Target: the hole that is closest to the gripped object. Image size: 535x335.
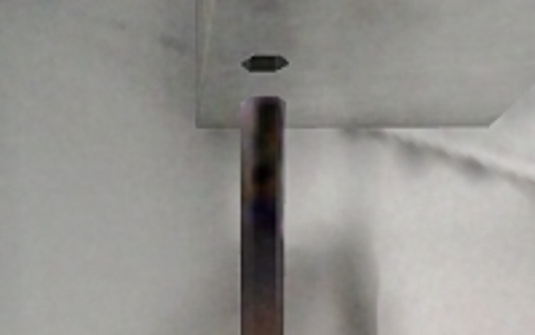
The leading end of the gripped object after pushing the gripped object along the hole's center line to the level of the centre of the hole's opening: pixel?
(262, 54)
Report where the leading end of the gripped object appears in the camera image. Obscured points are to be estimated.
(262, 101)
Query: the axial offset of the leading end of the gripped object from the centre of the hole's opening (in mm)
5
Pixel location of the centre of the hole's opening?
(264, 63)
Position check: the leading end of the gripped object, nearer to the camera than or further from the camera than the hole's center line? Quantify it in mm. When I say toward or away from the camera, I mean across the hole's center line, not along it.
3 mm nearer
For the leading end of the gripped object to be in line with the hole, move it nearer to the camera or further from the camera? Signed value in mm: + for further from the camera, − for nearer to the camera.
3
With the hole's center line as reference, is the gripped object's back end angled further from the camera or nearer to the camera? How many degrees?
2° further
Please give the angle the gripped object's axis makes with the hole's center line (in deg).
2
